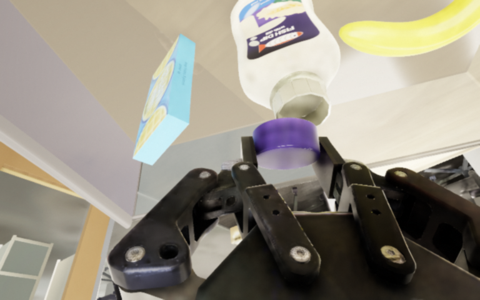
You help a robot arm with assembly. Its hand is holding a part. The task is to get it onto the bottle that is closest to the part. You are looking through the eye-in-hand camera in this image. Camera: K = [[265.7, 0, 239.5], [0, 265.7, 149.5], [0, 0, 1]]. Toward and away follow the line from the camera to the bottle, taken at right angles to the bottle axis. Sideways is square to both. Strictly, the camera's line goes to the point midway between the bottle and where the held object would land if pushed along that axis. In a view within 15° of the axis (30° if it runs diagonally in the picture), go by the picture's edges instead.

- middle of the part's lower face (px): (283, 133)
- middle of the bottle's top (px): (303, 114)
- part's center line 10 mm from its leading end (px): (284, 148)
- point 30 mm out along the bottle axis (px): (315, 150)
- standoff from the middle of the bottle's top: 12.9 mm
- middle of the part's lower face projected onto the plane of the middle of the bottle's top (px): (280, 118)
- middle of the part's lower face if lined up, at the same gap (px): (308, 129)
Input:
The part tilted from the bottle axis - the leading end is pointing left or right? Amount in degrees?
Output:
right, 10°
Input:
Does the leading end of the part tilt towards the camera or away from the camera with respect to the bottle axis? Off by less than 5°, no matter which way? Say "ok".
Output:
towards
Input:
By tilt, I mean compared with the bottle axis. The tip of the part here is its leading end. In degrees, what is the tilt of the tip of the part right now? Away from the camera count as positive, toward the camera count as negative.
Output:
-15°
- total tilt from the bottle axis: 18°
